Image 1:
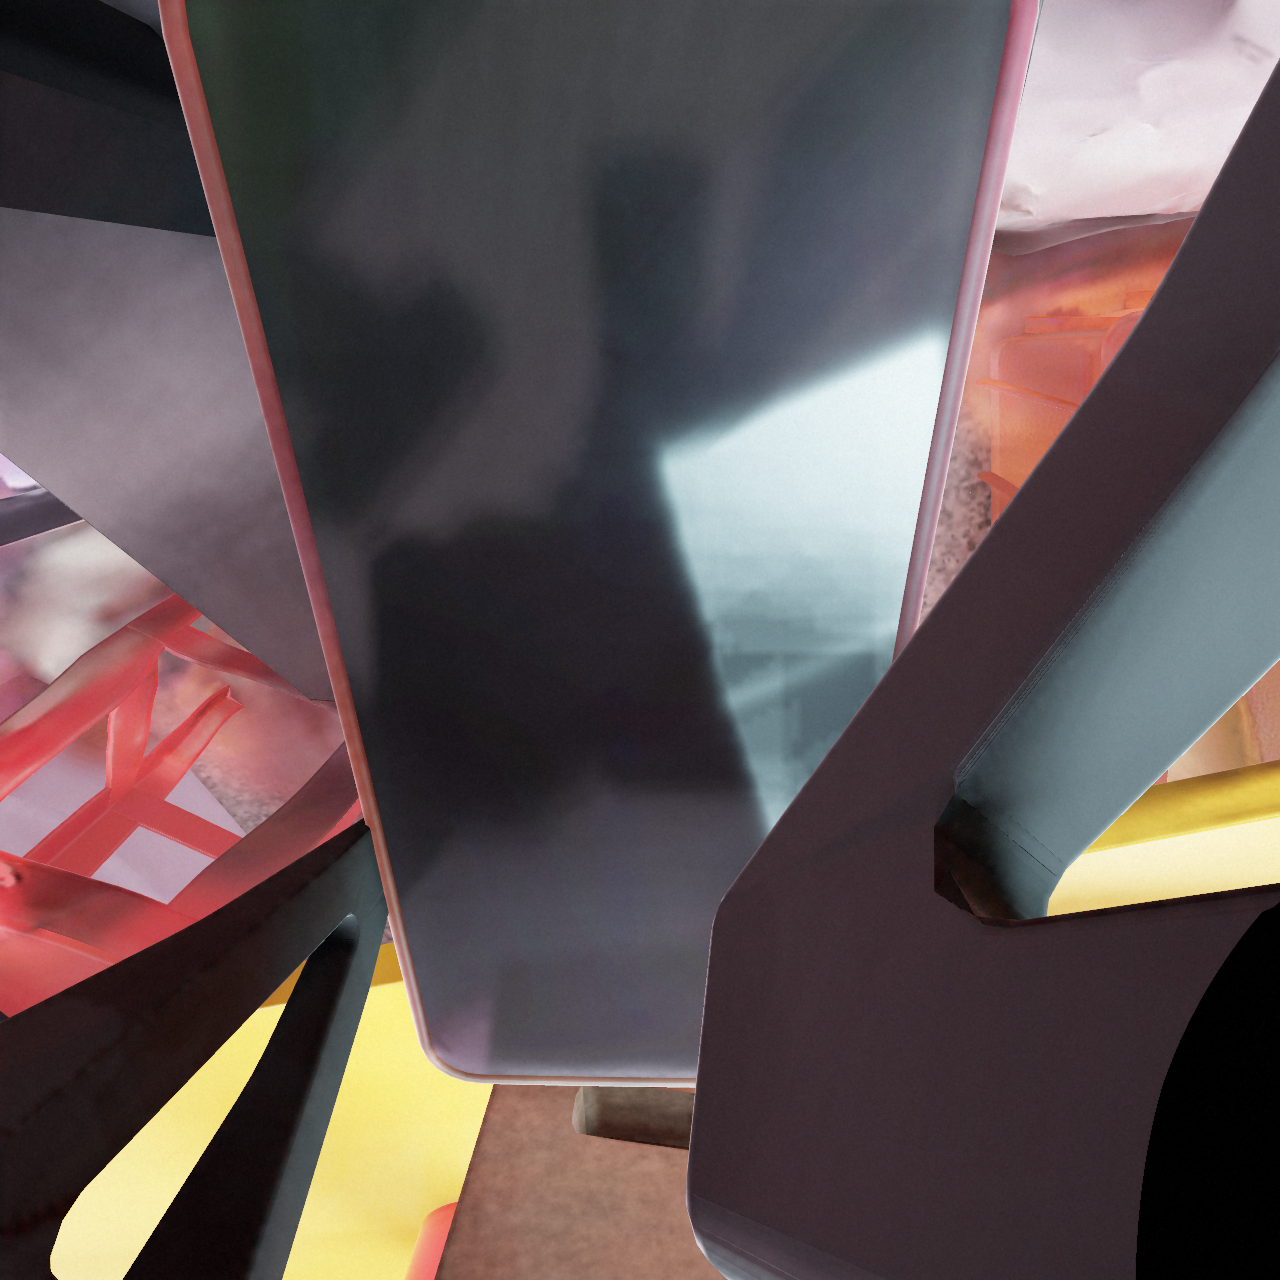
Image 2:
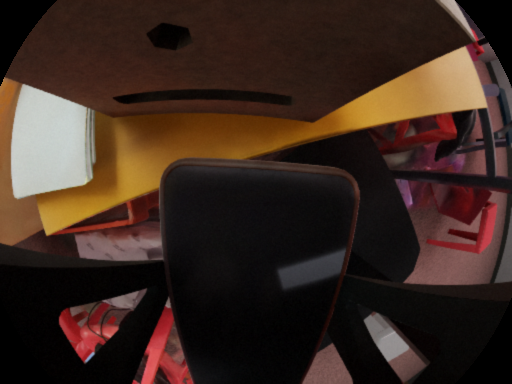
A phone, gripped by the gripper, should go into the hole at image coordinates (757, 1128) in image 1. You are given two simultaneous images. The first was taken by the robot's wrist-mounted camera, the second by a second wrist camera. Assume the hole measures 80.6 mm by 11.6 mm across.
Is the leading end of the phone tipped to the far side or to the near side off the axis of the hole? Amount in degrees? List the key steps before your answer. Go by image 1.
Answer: If it were straight, the phone would be seen about 31° from end-on
It's seen about 31° from end-on
Its tail end leans 31 - 31 = 0°
Answer: 0 degrees
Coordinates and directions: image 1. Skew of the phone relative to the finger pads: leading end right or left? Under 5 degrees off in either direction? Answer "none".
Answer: none
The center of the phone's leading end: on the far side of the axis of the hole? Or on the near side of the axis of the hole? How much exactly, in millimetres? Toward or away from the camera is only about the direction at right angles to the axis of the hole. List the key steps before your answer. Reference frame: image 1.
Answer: Image 1: leading end at [626, 1069], hole at [757, 1128]
Image 2: leading end at [263, 160], hole at [198, 94]
Let g be the gap along the axis, d the offset away from image 1's camera, and s the offset to the right in image 1
s ≈ -27.0 mm
In image 1 it looks 3.1 mm out along the axis: 0.47 g + 0.87 d + 0.14 s = 3.1
In image 2 it looks 19.8 mm out along the axis: 0.93 g + 0.36 d + 0.09 s = 19.8
Solving: g = 26.4 mm, d = -6.3 mm
Answer: 6.3 mm to the near side
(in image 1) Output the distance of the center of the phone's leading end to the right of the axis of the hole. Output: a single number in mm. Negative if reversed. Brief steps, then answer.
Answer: Leading end at [626, 1069], hole at [757, 1128]
Gap along the axis ≈ 26.1 mm
Pushed straight in, it lands at [629, 1144]
Its miss has a component of 127.5 px left
Scale that way ≈ 4.72 px/mm
Offset = 127.5 / 4.72 = 27.0 mm
Answer: -27.0
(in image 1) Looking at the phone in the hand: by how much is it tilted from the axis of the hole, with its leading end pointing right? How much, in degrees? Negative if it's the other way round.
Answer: 0
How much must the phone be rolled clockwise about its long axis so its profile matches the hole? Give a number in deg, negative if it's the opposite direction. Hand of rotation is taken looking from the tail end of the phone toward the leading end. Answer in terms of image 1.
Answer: 6
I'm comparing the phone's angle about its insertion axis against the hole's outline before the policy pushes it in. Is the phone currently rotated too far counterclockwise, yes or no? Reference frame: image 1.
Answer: Yes.
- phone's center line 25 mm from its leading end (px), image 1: [624, 982]
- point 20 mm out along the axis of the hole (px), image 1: [763, 1072]
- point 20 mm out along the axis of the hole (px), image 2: [193, 142]
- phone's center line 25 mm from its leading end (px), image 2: [258, 228]
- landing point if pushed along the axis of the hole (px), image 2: [267, 92]
